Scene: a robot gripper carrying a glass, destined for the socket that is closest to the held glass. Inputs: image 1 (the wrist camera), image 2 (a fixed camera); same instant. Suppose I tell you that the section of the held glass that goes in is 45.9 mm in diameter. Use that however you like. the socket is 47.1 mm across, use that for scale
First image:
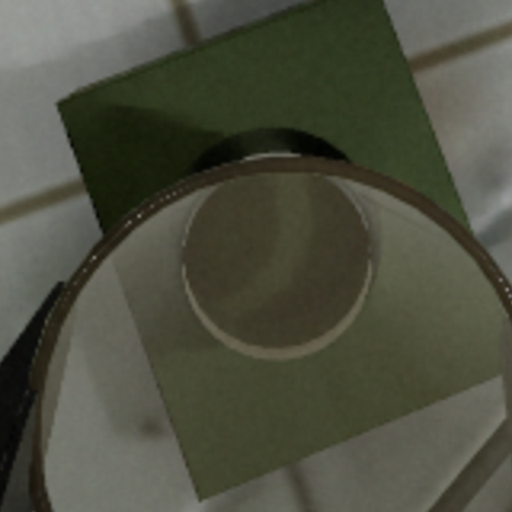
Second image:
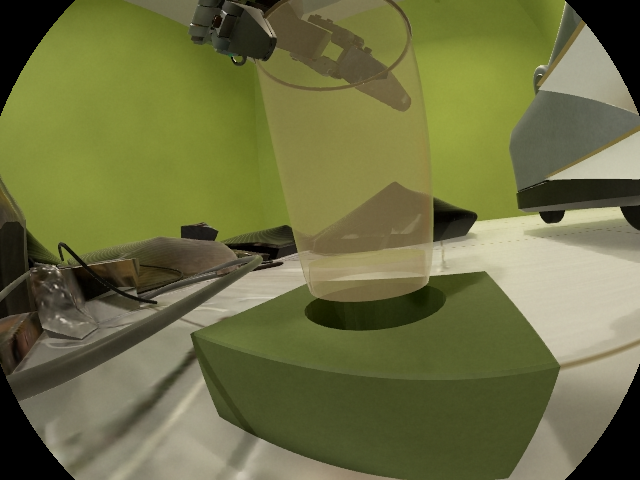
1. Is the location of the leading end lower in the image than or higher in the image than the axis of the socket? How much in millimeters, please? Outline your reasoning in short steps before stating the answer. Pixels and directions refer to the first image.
Leading end at (276, 251), socket at (272, 239)
Gap along the axis ≈ 6.2 mm
Pushed straight in, it lands at (276, 244)
Its miss has a component of 4.9 px toward the bottom of the picture
Scale that way ≈ 4.82 px/mm
Offset = 4.9 / 4.82 = 1.0 mm
Answer: 1.0 mm lower
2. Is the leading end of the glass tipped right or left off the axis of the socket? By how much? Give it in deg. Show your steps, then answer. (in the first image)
Leading end at (276, 251)
50 mm back along its center line: (281, 322)
If it were straight, that would be at (284, 323)
The difference has a component of 2.9 px left
At about 6.11 px/mm, that's 2.9 / 6.11 = 0.5 mm
Its tail end leans asin(0.5 / 50) = 1° that way, so its leading end points right
Answer: 1 degree right
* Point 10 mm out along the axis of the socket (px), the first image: (273, 250)
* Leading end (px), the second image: (369, 283)
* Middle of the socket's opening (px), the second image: (374, 300)
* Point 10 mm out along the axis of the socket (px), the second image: (372, 271)
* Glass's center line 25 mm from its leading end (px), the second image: (361, 207)
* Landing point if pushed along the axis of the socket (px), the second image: (370, 301)
